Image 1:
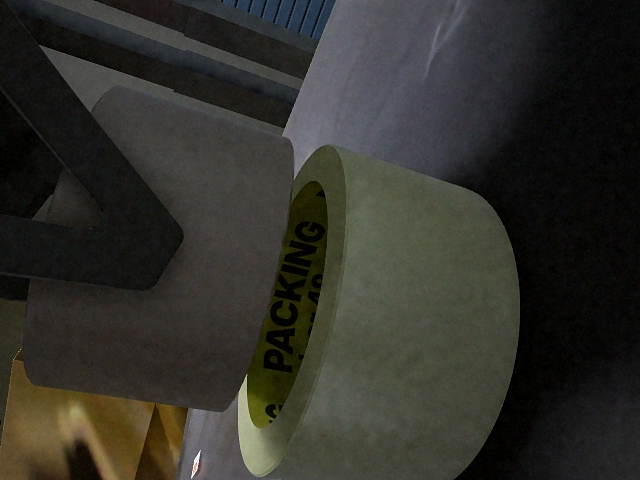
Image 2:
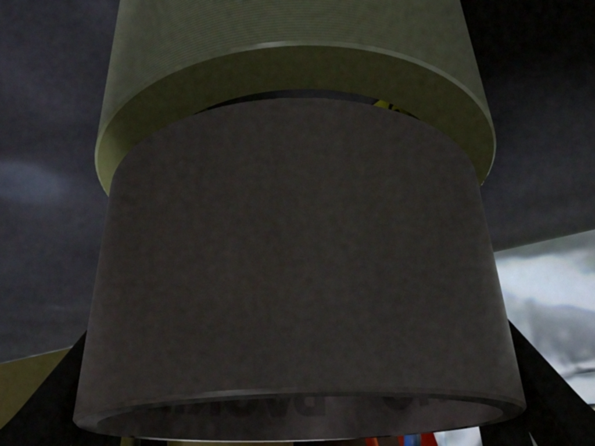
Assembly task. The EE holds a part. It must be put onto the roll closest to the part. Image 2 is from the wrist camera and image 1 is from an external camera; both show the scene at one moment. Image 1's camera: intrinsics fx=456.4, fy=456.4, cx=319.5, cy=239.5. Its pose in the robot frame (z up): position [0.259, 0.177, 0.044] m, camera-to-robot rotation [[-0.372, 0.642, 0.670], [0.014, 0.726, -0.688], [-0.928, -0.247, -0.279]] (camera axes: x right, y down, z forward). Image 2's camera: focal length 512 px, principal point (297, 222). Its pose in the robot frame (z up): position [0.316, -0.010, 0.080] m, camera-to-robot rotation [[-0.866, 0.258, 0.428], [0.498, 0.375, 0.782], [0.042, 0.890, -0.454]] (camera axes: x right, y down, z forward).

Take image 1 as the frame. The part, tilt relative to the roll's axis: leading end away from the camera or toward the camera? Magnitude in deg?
Toward, 1°
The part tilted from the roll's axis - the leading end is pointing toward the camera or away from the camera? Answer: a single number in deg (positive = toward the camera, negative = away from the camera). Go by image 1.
1
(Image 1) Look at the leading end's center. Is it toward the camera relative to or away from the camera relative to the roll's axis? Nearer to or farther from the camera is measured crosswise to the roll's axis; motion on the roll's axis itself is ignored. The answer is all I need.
Away
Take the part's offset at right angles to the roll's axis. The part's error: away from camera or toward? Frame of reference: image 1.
Away from the camera.
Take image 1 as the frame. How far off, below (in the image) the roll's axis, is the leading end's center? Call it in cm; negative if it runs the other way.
-0.65
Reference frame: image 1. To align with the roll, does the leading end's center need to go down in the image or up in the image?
Down
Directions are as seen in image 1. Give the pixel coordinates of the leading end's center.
(251, 270)
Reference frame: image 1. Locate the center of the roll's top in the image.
(280, 298)
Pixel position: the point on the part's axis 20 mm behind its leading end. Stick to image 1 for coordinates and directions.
(187, 255)
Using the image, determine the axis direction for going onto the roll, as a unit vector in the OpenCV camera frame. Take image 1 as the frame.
[0.93, 0.25, 0.28]
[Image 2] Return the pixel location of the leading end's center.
(294, 213)
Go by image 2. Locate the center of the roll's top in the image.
(297, 188)
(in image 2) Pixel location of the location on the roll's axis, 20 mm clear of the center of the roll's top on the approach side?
(300, 259)
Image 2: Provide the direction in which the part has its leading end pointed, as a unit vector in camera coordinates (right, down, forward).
[-0.03, -0.89, 0.45]
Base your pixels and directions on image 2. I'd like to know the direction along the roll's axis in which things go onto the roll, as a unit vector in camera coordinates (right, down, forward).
[-0.04, -0.89, 0.45]
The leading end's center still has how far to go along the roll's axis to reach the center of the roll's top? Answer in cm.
1.08 cm
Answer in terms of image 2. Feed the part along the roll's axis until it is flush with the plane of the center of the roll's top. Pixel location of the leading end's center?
(293, 175)
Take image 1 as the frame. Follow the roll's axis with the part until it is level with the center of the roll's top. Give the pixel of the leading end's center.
(284, 277)
